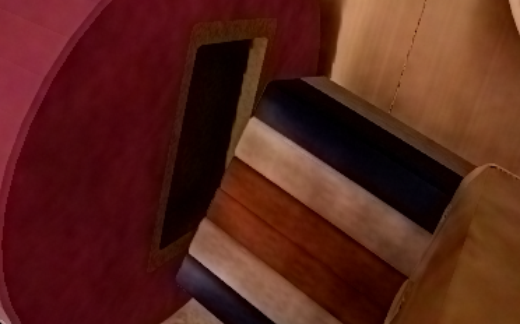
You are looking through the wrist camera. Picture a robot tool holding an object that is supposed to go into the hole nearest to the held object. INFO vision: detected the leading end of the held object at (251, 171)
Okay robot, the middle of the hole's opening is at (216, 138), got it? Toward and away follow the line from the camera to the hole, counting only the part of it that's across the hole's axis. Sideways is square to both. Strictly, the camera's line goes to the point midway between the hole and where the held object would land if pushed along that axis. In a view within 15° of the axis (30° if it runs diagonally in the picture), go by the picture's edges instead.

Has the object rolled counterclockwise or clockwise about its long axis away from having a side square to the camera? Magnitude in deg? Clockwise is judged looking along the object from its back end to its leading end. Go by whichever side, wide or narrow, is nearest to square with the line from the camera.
29° counterclockwise
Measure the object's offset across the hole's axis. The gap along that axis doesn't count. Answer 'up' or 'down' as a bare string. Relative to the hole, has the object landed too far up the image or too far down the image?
down
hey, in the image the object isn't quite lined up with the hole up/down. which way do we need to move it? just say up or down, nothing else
up
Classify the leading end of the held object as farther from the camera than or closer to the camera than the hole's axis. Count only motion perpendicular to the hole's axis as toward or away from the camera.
closer
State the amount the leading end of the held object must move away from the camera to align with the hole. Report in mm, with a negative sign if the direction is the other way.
7
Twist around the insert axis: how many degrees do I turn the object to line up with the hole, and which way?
6°, counterclockwise
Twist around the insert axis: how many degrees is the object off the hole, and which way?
6°, clockwise
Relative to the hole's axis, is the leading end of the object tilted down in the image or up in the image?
up
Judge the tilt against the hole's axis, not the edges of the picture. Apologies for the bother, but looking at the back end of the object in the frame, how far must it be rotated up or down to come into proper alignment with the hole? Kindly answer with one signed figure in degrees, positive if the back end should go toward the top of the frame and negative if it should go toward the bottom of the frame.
+9°
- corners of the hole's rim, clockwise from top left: (197, 45), (268, 36), (230, 206), (157, 252)
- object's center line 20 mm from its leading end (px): (312, 215)
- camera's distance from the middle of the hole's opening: 14.8 cm
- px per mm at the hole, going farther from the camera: 1.8
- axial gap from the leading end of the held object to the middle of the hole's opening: 18 mm
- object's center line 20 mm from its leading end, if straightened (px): (318, 203)
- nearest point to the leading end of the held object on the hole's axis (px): (268, 162)
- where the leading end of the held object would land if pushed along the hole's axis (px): (198, 146)
